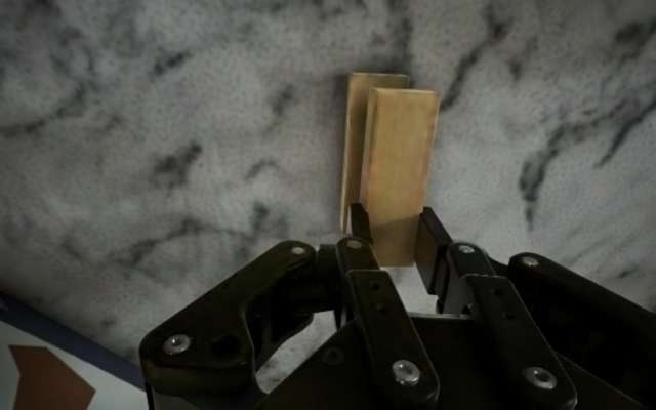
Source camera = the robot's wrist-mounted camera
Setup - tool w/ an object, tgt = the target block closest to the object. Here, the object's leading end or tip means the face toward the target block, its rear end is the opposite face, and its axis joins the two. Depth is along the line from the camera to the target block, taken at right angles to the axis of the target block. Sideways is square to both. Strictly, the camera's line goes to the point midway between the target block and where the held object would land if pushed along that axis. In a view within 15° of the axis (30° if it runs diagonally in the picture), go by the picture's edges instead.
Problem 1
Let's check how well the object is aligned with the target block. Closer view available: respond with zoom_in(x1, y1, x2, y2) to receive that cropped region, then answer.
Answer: zoom_in(290, 30, 570, 310)
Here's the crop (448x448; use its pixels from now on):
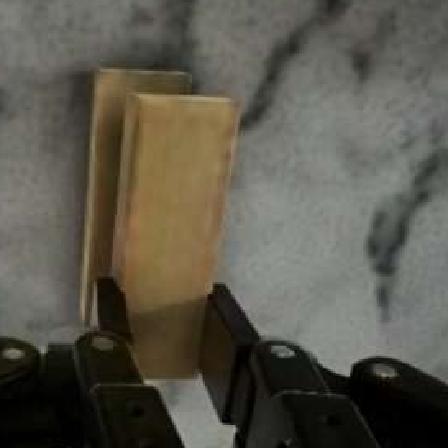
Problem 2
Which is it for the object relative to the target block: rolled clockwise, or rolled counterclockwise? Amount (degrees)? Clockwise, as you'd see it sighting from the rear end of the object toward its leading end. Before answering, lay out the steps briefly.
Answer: Across its leading end, its midline runs from (113, 234) to (200, 236)
Matched to the target block, that would run from (113, 235) to (200, 235)
So it's rolled about 1° clockwise
Answer: 1° clockwise
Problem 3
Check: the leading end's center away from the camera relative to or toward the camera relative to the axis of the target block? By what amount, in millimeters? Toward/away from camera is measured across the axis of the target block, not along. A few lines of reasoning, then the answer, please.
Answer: Leading end at (157, 235), target block at (133, 210)
Gap along the axis ≈ 8.2 mm
Pushed straight on, it lands at (152, 226)
Its miss has a component of 22.8 px away from the camera
Scale that way ≈ 3.31 px/mm
Offset = 22.8 / 3.31 = 6.9 mm
Answer: 6.9 mm away
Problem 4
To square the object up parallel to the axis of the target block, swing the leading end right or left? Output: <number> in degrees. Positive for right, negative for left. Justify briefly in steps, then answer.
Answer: Leading end at (157, 235)
10 mm back along its center line: (167, 246)
If it were straight, that would be at (164, 247)
The difference has a component of 2.3 px right
At about 3.93 px/mm, that's 2.3 / 3.93 = 0.6 mm
Its rear end leans asin(0.6 / 10) = 3° that way, so its leading end points left
Answer: 3
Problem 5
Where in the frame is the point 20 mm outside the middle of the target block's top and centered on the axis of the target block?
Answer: (145, 232)
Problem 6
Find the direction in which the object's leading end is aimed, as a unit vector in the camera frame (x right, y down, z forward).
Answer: [-0.10, -0.37, 0.92]
